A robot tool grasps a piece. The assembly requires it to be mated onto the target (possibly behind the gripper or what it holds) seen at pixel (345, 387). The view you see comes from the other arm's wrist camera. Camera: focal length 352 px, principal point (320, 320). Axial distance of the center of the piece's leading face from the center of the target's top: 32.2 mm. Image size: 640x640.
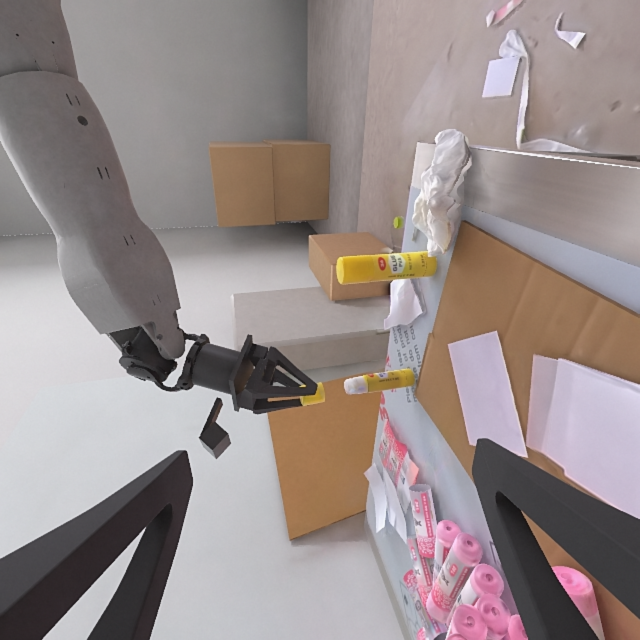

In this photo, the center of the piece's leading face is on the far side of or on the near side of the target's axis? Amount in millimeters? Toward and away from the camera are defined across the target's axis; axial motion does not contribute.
Can't tell exactly from this view: somewhere between 6.0 mm to the near side and 15.0 mm to the far side. A closer look or another angle would help.

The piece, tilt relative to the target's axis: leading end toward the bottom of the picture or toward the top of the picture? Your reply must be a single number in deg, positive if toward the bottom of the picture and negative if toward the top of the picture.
-1

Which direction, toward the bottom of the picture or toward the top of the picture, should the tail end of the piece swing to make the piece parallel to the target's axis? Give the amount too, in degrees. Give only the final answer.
Up, 1 degree

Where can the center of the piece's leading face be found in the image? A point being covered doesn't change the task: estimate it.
(322, 392)

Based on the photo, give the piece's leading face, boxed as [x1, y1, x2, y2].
[319, 382, 325, 401]

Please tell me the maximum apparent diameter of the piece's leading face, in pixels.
20 px

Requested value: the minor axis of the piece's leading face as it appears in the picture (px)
4 px

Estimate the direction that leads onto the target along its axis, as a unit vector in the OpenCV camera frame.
[0.97, -0.11, 0.23]

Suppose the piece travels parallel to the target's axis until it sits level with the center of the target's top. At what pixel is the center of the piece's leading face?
(345, 388)
